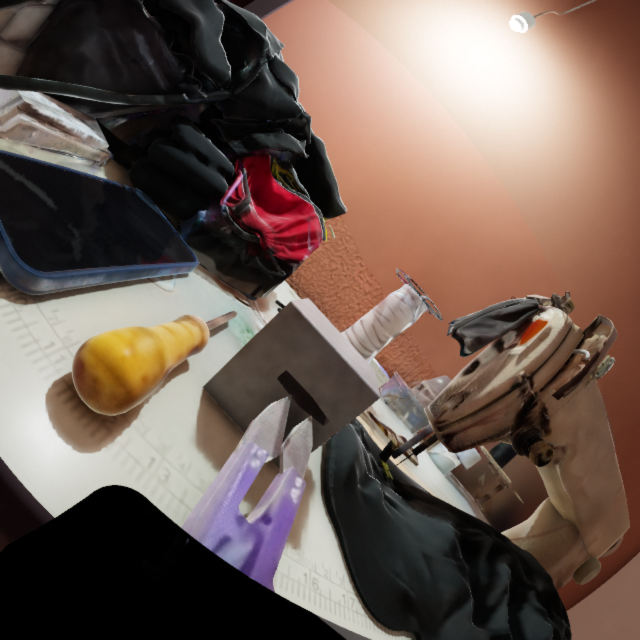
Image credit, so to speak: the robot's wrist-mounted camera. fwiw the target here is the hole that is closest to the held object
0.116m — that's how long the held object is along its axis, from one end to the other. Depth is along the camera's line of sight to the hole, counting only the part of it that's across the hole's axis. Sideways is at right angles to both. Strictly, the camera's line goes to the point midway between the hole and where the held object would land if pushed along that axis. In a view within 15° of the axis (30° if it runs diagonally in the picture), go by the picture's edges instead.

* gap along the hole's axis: 9 mm
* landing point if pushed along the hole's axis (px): (304, 399)
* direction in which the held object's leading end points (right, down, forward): [0.21, -0.30, 0.93]
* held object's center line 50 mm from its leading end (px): (256, 491)
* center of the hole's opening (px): (303, 399)
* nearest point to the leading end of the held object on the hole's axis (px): (300, 406)
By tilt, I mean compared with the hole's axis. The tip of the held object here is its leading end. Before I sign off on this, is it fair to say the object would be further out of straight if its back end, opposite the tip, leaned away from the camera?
Yes
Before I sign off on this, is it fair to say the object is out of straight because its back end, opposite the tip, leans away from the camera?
Yes
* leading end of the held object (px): (300, 405)
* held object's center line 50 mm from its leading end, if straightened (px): (270, 464)
